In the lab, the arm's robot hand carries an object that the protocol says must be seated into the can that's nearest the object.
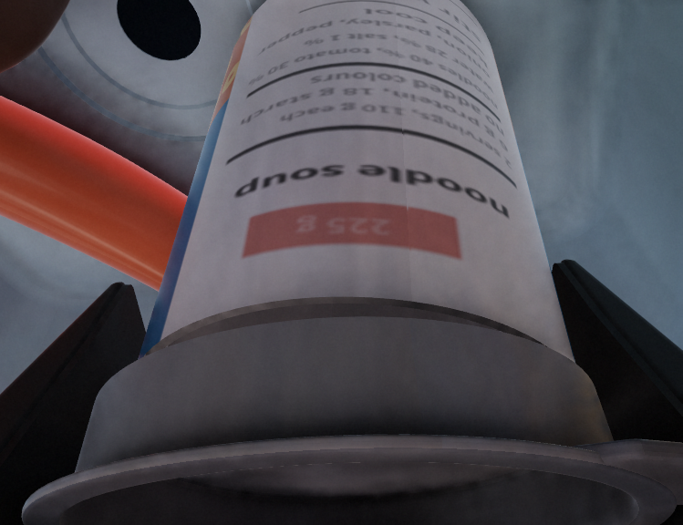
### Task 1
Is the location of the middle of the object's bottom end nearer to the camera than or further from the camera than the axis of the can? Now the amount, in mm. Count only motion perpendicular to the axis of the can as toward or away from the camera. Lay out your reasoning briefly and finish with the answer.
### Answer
Leading end at [344, 434], can at [352, 424]
Gap along the axis ≈ 5.2 mm
Pushed straight in, it lands at [346, 396]
Its miss has a component of 27.6 px nearer to the camera
Scale that way ≈ 3.13 px/mm
Offset = 27.6 / 3.13 = 8.8 mm
Answer: Nearer, 8.8 mm
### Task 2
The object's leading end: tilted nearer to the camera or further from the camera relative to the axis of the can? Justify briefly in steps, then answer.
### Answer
Leading end at [344, 434]
10 mm back along its center line: [347, 522]
If it were straight, that would be at [341, 520]
The difference has a component of 1.6 px further from the camera
At about 2.4 px/mm, that's 1.6 / 2.4 = 0.7 mm
Its tail end leans asin(0.7 / 10) = 4° that way, so its leading end points nearer to the camera
Answer: Nearer
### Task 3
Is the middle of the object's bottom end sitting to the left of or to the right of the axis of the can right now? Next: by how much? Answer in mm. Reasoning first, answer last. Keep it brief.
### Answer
Leading end at [344, 434], can at [352, 424]
Gap along the axis ≈ 5.2 mm
Pushed straight in, it lands at [346, 396]
Its miss has a component of 7.4 px to the left
Scale that way ≈ 7.29 px/mm
Offset = 7.4 / 7.29 = 1.0 mm
Answer: Left, 1.0 mm
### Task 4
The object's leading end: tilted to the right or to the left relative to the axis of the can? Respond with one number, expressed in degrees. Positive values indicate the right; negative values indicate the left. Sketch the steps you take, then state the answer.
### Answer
Leading end at [344, 434]
10 mm back along its center line: [347, 522]
If it were straight, that would be at [341, 520]
The difference has a component of 5.7 px to the right
At about 8.81 px/mm, that's 5.7 / 8.81 = 0.6 mm
Its tail end leans asin(0.6 / 10) = 3° that way, so its leading end points to the left
Answer: -3
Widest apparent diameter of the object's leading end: 504 px
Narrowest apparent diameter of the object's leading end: 177 px
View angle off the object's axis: 72°
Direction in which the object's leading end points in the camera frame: [-0.02, -0.81, 0.59]
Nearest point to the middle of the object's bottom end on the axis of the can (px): [351, 460]
